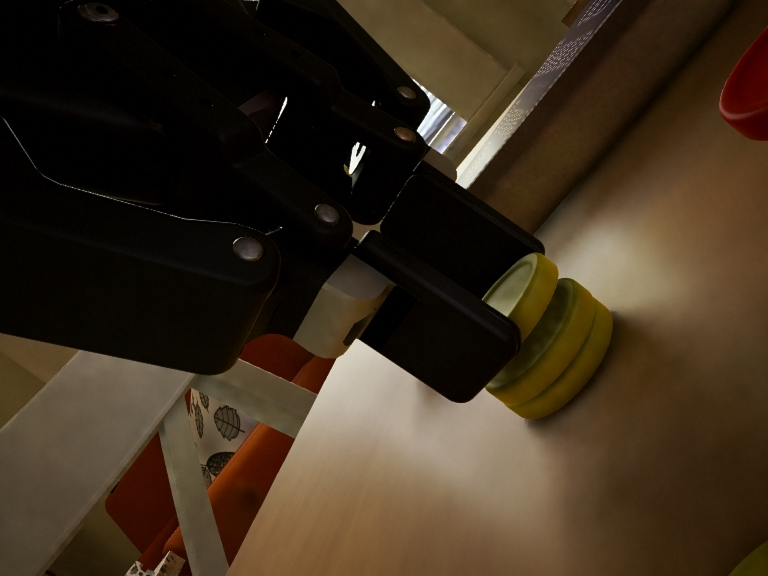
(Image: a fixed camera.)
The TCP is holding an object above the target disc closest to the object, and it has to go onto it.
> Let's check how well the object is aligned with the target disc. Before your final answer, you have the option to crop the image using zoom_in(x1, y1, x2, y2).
zoom_in(420, 220, 640, 440)
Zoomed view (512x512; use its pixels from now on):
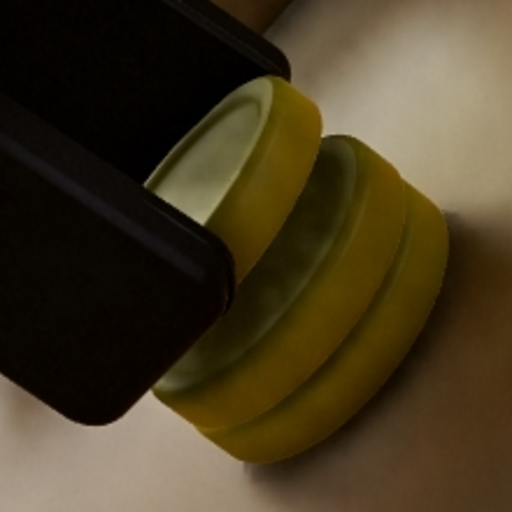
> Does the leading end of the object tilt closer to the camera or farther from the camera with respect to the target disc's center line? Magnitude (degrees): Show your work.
If it were straight, the object would be seen about 71° from end-on
It's seen about 74° from end-on
Its tail end leans 74 - 71 = 3° farther from the camera, so its leading end points closer to the camera
So: 3° closer
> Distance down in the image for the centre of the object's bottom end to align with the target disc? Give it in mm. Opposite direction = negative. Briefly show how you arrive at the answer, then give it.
Leading end at (216, 237), target disc at (245, 261)
Gap along the axis ≈ 3.7 mm
Pushed straight on, it lands at (245, 259)
Its miss has a component of 2.2 px up in the image
Scale that way ≈ 10.29 px/mm
Offset = 2.2 / 10.29 = 0.2 mm
So: 0.2
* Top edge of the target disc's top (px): (347, 130)
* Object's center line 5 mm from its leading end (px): (175, 207)
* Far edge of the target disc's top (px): (203, 229)
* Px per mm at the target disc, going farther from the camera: 3.7
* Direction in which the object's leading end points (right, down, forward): [0.81, 0.59, 0.06]
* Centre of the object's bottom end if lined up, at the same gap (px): (215, 239)
